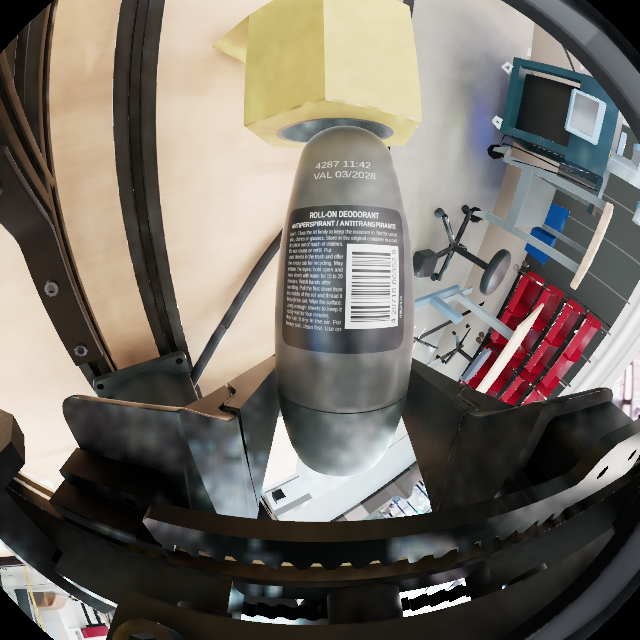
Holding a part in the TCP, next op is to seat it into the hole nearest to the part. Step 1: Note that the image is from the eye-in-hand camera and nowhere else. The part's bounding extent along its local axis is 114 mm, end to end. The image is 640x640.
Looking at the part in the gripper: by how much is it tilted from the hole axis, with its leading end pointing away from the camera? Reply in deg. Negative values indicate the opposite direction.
9
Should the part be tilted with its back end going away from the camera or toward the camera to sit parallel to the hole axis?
away
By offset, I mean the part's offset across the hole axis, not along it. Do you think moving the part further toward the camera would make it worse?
Yes
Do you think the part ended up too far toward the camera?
Yes
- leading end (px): (345, 129)
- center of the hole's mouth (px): (334, 133)
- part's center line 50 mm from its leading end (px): (345, 280)
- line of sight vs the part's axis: 64°
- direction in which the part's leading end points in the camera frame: [0.01, -0.98, -0.20]
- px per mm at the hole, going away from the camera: 0.8
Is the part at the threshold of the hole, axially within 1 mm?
yes
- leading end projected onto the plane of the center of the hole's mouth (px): (345, 127)
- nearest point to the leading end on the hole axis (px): (334, 134)
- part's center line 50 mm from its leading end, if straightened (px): (345, 276)
